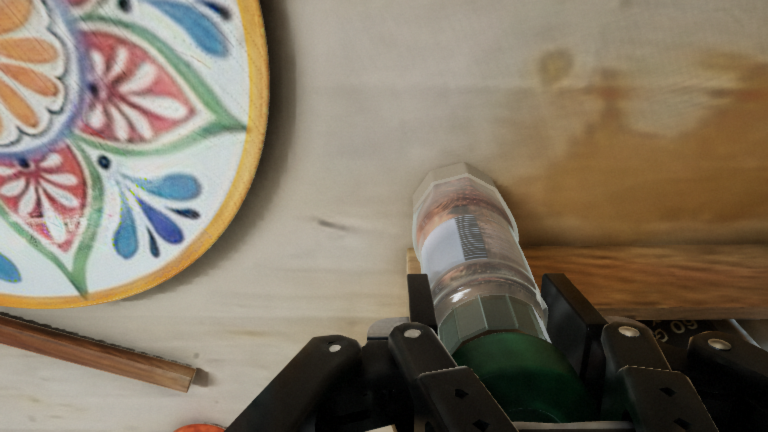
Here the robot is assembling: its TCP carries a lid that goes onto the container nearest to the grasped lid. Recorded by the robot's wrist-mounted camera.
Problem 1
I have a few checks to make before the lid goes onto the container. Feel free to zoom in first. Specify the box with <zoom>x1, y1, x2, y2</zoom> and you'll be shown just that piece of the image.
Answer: <zoom>370, 192, 610, 432</zoom>
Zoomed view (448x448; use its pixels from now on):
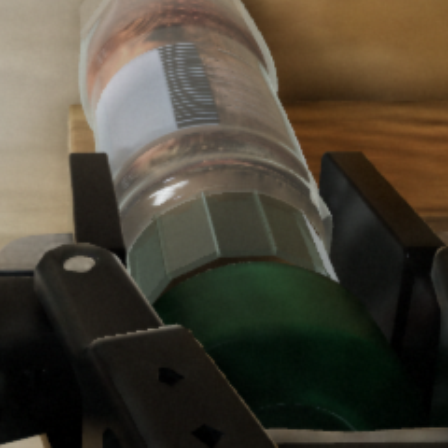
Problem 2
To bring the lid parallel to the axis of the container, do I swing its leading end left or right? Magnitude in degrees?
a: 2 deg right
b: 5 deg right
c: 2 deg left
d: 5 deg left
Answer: a
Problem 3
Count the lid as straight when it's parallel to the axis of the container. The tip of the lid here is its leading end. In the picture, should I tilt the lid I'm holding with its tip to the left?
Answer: No
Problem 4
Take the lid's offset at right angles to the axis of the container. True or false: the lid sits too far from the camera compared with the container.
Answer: False
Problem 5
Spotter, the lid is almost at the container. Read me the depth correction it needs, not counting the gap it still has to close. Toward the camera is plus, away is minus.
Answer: -1.8 mm
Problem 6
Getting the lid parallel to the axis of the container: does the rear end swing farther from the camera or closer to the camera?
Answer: Farther
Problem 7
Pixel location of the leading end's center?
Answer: (251, 374)
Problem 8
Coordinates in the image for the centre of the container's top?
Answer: (240, 329)
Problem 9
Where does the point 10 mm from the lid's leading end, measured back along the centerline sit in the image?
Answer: (266, 422)
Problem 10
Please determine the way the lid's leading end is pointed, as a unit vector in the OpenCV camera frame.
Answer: [0.02, -0.33, 0.94]
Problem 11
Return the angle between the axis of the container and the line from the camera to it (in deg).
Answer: 47
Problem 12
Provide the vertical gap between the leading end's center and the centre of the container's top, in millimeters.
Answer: 10.5
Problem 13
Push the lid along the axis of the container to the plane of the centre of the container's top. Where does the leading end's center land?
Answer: (237, 322)
